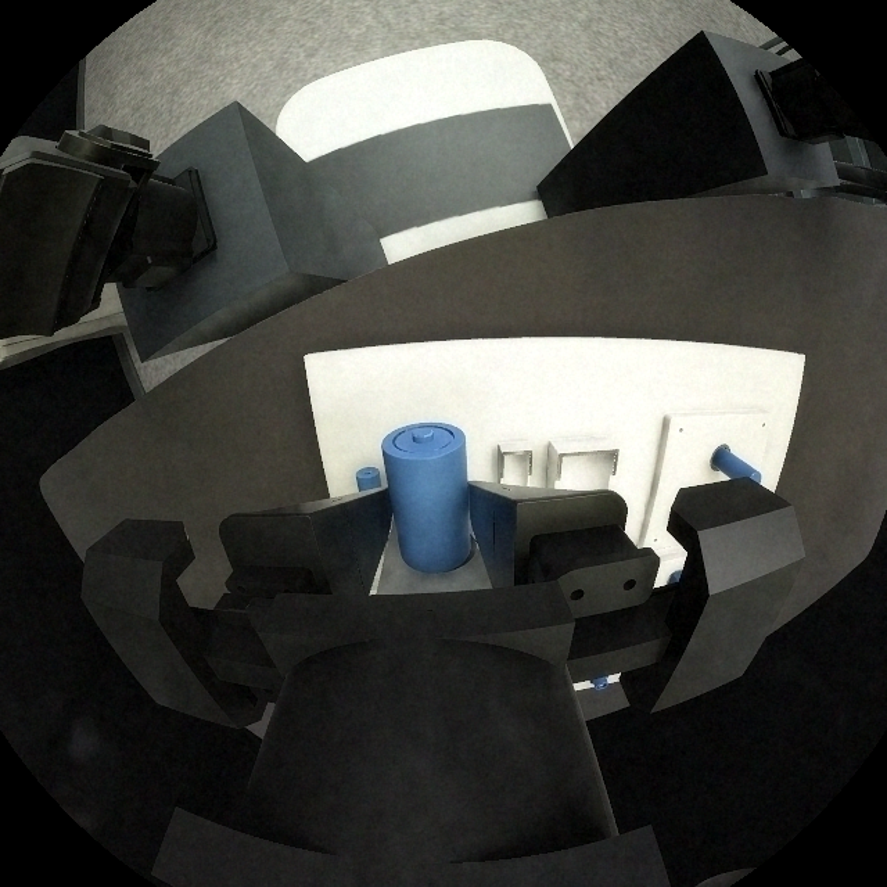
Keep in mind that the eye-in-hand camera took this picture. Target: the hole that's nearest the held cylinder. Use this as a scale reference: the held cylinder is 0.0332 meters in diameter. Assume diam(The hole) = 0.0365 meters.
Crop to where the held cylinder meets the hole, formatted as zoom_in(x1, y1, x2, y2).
zoom_in(320, 400, 560, 640)
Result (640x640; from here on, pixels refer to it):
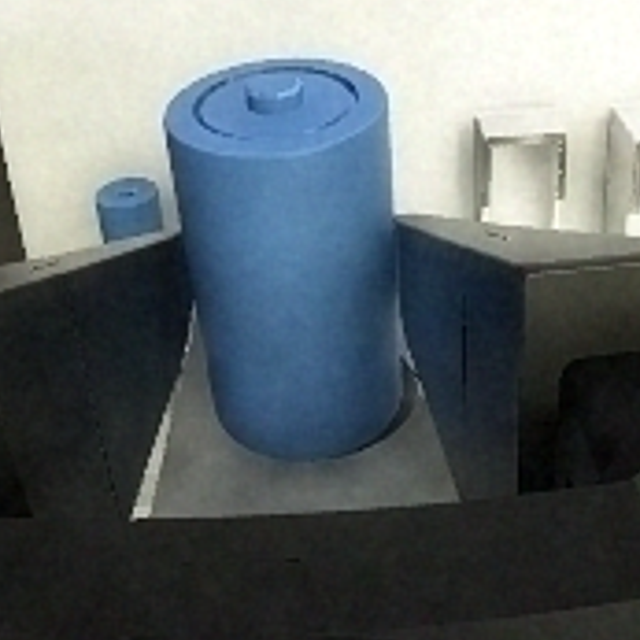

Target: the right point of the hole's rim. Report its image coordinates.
(417, 377)

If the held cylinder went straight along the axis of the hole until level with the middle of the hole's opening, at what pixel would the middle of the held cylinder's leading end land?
(309, 404)

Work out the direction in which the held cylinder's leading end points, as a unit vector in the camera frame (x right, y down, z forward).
[0.07, 0.90, 0.44]

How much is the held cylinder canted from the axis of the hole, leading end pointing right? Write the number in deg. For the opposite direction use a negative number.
-1

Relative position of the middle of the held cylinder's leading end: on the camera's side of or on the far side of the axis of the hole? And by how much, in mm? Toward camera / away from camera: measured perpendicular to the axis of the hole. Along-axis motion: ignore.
Camera's side, 3.4 mm

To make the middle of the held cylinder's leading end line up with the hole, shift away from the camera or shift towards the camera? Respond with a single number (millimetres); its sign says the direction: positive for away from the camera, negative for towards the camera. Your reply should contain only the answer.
3.4

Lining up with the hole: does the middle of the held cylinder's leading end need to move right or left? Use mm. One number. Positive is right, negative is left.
1.7

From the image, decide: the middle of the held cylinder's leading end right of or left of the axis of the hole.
Left

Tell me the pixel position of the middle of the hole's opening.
(317, 391)

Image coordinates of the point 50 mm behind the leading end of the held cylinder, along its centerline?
(280, 148)

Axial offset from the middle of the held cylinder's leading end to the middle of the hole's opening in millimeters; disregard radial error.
1.9 mm

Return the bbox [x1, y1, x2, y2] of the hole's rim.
[217, 333, 417, 460]

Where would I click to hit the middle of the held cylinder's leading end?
(308, 396)

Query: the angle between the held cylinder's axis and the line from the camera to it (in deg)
48 degrees
